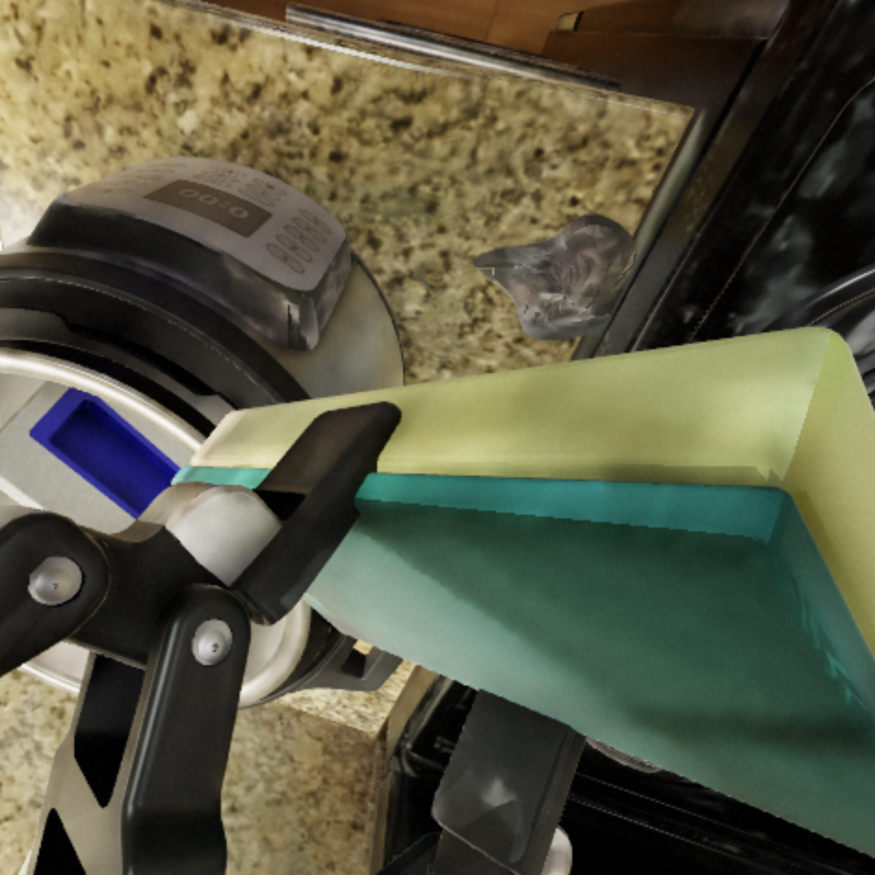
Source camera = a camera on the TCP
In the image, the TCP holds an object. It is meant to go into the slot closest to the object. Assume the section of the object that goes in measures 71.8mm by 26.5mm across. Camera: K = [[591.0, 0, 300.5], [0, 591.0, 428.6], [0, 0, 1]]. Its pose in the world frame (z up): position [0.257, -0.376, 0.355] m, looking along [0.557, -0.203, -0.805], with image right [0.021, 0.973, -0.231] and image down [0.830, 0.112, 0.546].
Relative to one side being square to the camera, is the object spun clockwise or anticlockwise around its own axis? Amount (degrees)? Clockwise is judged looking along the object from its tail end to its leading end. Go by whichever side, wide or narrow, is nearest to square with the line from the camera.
clockwise, 26°

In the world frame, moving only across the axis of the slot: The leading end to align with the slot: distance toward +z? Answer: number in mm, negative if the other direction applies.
-15

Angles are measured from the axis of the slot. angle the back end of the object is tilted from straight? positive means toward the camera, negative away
+2°

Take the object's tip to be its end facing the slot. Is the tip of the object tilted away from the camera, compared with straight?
Yes

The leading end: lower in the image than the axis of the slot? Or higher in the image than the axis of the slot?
lower

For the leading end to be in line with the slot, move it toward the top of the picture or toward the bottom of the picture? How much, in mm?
up, 23 mm

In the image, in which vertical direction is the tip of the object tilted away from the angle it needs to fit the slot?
Up

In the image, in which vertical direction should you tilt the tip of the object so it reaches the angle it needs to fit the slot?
Down

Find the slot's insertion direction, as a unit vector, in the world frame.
[0.52, -0.71, -0.48]

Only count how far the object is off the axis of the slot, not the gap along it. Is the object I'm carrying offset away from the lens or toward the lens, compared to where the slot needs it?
It's offset toward the lens.

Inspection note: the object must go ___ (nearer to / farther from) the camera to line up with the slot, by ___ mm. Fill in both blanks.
Farther from, 1 mm

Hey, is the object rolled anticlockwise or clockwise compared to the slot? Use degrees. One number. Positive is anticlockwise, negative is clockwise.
-1

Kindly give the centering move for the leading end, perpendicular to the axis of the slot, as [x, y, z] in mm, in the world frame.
[-17.3, -2.7, -15.0]

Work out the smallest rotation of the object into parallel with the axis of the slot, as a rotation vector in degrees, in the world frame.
[-3, -3, 1]

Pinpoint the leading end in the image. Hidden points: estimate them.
(288, 526)

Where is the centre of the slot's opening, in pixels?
(127, 467)

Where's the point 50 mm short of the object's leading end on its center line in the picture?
(409, 554)

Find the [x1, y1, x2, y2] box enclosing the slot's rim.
[46, 395, 198, 535]

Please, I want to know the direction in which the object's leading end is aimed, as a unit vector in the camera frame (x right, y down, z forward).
[-0.54, 0.02, 0.84]

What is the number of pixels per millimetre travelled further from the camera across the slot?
2.0

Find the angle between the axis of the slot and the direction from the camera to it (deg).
18°

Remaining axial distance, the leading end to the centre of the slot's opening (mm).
Hard to tell at this size: roughly 125 to 156 mm. A closer look would help.

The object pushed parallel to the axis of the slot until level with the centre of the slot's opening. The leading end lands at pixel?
(125, 515)

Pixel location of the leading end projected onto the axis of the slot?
(289, 445)

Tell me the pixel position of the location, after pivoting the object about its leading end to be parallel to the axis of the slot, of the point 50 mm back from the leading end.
(415, 535)
